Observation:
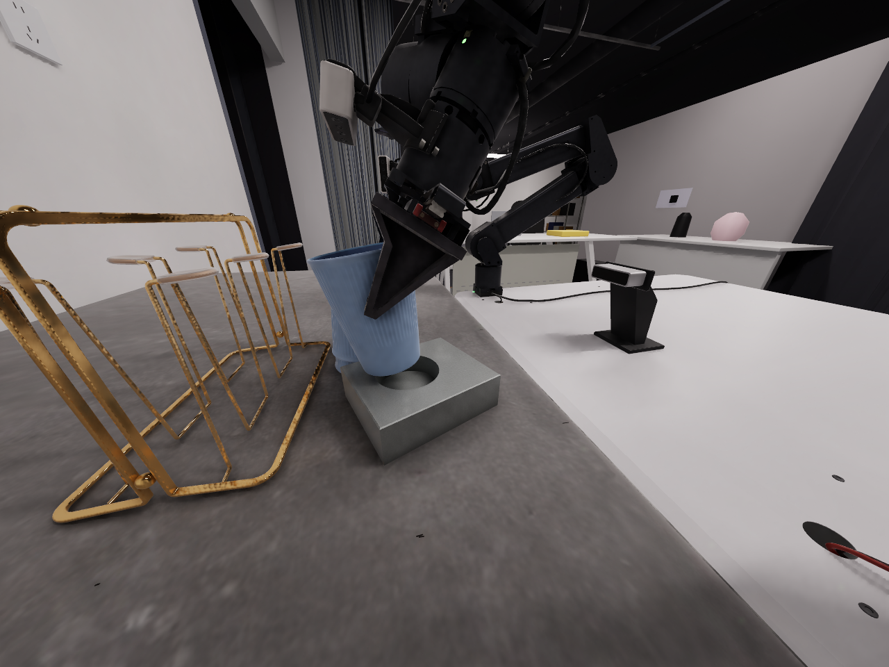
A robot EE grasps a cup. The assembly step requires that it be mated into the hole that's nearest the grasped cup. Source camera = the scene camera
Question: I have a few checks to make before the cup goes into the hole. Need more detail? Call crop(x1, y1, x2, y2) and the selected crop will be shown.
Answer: crop(300, 220, 550, 470)
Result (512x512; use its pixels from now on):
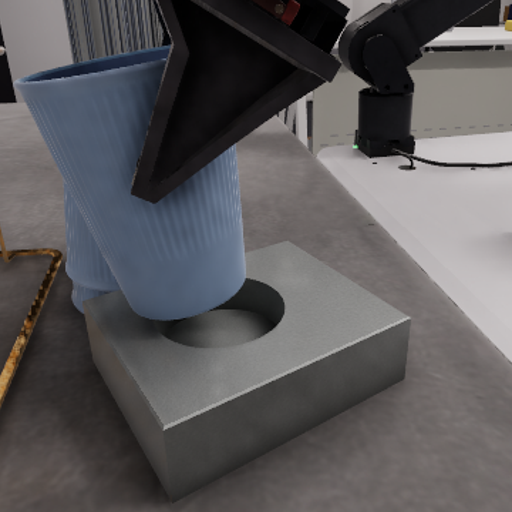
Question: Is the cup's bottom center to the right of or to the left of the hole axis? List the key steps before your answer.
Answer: Bottom at [189, 287], hole at [219, 308]
Gap along the axis ≈ 7.9 mm
Pushed straight in, it lands at [190, 301]
Its miss has a component of 28.5 px to the left
Scale that way ≈ 2.09 px/mm
Offset = 28.5 / 2.09 = 13.6 mm
Answer: Left
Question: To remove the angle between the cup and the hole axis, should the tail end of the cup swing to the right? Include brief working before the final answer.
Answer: Bottom at [189, 287]
50 mm back along its center line: [161, 191]
If it were straight, that would be at [180, 190]
The difference has a component of 19.2 px to the left
At about 2.3 px/mm, that's 19.2 / 2.3 = 8.3 mm
Its tail end leans asin(8.3 / 50) = 10° that way, so its bottom points to the right
Answer: Yes
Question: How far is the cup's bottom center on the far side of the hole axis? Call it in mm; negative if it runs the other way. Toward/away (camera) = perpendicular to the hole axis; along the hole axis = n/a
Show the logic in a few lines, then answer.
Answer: Bottom at [189, 287], hole at [219, 308]
Gap along the axis ≈ 7.9 mm
Pushed straight in, it lands at [190, 301]
Its miss has a component of 9.7 px further from the camera
Scale that way ≈ 1.09 px/mm
Offset = 9.7 / 1.09 = 8.9 mm
Answer: 8.9
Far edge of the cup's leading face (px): [188, 262]
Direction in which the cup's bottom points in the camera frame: [0.17, 0.90, 0.41]
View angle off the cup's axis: 62 deg
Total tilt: 10 deg
